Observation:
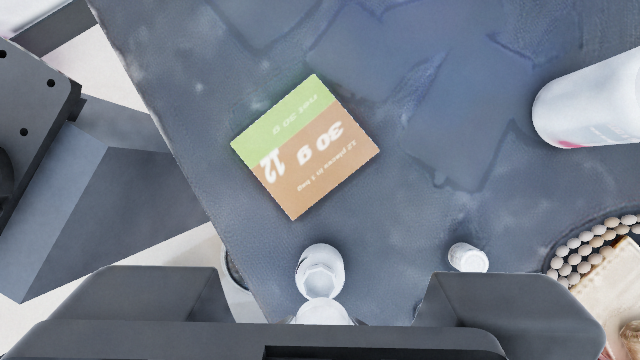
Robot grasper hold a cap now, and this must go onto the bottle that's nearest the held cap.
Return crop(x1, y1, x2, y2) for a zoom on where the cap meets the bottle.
crop(240, 200, 400, 360)
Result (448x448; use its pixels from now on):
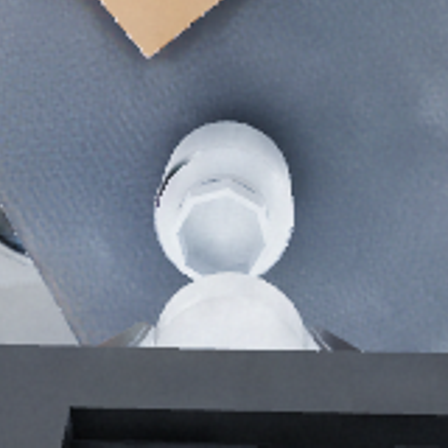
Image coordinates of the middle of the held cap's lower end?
(230, 347)
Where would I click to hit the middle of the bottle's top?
(221, 239)
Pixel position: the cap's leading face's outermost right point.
(307, 352)
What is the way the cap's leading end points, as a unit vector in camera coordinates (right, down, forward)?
[0.02, 0.01, 1.00]
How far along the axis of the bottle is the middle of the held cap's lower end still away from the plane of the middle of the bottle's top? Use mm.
33 mm
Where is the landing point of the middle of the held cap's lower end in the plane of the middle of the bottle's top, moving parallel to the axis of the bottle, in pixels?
(232, 271)
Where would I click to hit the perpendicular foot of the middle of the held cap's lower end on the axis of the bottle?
(216, 308)
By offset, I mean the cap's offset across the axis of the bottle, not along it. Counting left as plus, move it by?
3 mm
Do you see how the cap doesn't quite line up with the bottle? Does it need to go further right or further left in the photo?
It needs to go further left.
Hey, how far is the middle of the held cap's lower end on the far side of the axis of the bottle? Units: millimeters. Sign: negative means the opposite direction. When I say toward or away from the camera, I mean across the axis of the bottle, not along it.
7
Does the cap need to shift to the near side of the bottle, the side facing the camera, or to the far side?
near
